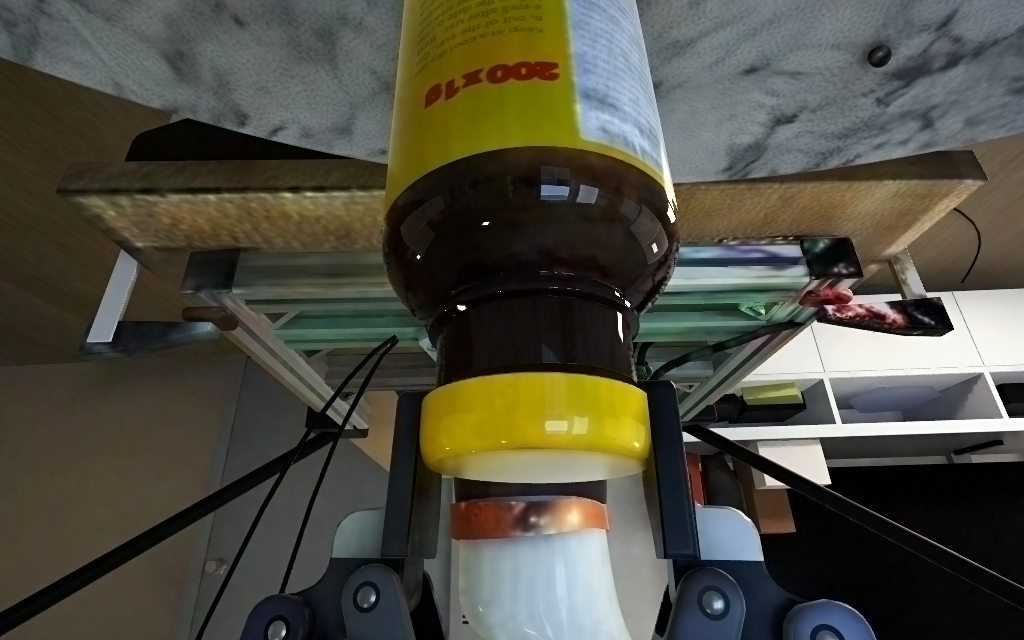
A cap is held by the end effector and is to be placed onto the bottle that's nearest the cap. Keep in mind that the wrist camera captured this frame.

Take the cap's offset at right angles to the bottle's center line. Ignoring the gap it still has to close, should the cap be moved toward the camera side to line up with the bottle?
Yes
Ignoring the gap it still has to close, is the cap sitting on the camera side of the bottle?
No
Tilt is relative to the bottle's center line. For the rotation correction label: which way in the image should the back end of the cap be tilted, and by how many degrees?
Right, 1.8°
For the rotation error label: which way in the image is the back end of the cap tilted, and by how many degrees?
Left, 1.8°
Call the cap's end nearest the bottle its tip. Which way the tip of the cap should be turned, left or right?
It should be turned to the left.
